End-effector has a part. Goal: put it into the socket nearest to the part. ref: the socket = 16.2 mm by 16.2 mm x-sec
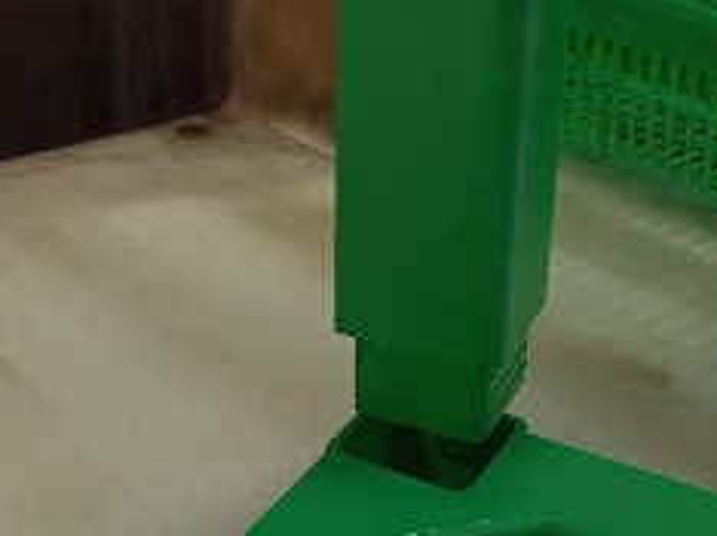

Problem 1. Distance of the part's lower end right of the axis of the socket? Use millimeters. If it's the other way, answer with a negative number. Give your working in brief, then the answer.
Bottom at (443, 394), socket at (429, 436)
Gap along the axis ≈ 3.0 mm
Pushed straight in, it lands at (441, 416)
Its miss has a component of 10.3 px right
Scale that way ≈ 8.57 px/mm
Offset = 10.3 / 8.57 = 1.2 mm
Final answer: 1.2

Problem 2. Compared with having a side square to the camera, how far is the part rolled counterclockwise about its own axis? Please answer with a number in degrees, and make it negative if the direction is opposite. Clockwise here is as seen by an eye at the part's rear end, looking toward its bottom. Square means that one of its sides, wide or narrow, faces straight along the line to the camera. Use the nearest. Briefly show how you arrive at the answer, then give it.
Across its bottom, its midline runs from (383, 378) to (505, 410)
Square to the camera, that would run from (376, 391) to (509, 397)
So it's rolled about 21° clockwise
Final answer: -21

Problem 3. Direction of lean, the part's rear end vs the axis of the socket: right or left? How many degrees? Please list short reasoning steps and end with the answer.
Bottom at (443, 394)
30 mm back along its center line: (454, 161)
If it were straight, that would be at (464, 158)
The difference has a component of 10.2 px left
At about 9.27 px/mm, that's 10.2 / 9.27 = 1.1 mm
Its rear end leans asin(1.1 / 30) = 2° that way, so its bottom points right
Final answer: Left, 2 degrees

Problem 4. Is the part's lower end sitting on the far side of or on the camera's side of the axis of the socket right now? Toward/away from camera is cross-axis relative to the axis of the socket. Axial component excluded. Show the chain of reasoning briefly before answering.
Bottom at (443, 394), socket at (429, 436)
Gap along the axis ≈ 3.0 mm
Pushed straight in, it lands at (441, 416)
Its miss has a component of 21.0 px away from the camera
Scale that way ≈ 4.76 px/mm
Offset = 21.0 / 4.76 = 4.4 mm
Final answer: Far side

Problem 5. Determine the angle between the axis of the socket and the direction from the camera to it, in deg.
56 degrees

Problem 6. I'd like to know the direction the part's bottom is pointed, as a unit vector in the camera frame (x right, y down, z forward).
[-0.05, 0.89, 0.45]
